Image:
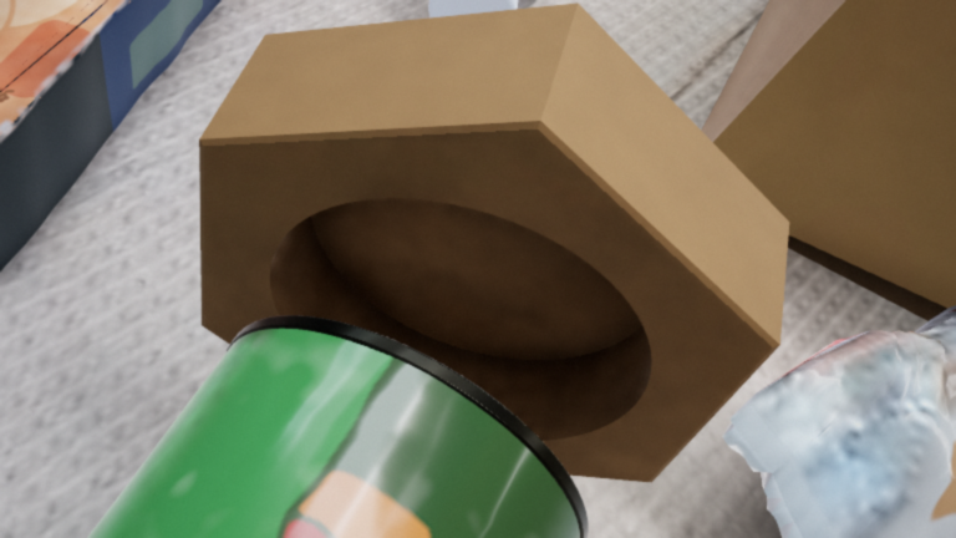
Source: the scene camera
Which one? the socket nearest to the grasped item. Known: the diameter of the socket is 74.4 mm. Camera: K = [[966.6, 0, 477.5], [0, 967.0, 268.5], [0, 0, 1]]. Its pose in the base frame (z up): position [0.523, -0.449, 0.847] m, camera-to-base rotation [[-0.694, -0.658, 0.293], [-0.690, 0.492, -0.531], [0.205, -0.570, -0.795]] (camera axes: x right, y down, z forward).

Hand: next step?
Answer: Tilt the grasped item's tail end 11 degrees right, pivoting on its leading end. Move the grasped item 2.4 mm right and 2.4 mm farther from the camera. Then slide it straight in.
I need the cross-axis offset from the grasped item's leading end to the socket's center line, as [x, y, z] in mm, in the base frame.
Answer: [-2.1, -1.2, -2.4]
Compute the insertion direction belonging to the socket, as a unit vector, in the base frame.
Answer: [0.50, -0.87, 0.00]
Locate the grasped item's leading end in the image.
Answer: (401,453)
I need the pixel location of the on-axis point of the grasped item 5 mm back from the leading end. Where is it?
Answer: (387,476)
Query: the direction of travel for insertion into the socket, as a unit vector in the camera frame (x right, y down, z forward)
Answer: [0.25, -0.76, 0.61]
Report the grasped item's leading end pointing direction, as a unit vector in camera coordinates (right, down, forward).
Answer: [0.43, -0.69, 0.58]
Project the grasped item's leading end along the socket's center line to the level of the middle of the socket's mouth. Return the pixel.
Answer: (445,325)
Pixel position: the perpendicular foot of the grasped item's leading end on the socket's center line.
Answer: (413,463)
